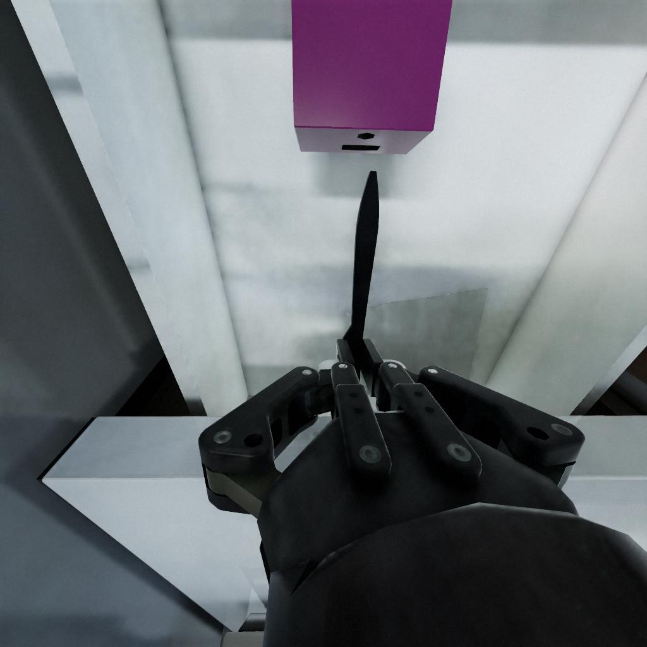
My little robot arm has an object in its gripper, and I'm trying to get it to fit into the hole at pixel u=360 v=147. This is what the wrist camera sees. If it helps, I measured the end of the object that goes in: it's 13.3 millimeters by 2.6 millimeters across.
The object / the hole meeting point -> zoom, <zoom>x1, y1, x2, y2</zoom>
<zoom>320, 110, 470, 260</zoom>
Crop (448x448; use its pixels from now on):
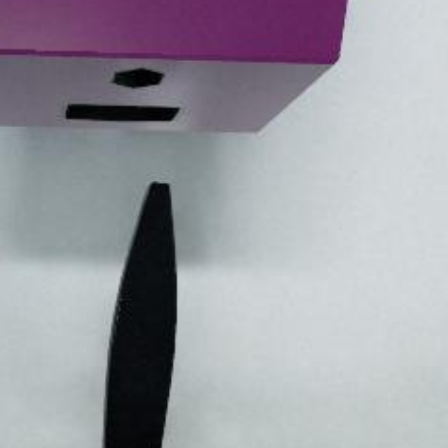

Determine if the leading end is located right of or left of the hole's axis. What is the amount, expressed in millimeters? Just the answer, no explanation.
Right, 7.5 mm

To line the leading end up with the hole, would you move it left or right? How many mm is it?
Left, 7.5 mm

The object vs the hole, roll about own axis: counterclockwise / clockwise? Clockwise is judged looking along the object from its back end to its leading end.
Clockwise

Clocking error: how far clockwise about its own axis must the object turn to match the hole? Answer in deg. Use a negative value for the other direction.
-13

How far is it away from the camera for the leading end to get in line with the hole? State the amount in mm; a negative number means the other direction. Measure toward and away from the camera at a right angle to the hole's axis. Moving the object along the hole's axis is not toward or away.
-2.3

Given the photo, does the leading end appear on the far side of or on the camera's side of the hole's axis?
Far side

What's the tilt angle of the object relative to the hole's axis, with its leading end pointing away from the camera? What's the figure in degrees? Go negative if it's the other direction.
+1
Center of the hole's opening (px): [121, 113]
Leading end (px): [158, 183]
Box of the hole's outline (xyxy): [65, 104, 179, 121]
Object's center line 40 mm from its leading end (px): [137, 414]
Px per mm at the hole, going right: 5.8
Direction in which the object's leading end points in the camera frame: [0.04, -0.94, -0.33]
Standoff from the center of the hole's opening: 10.2 mm
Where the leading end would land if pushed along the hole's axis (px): [164, 116]
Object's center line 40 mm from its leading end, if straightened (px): [140, 414]
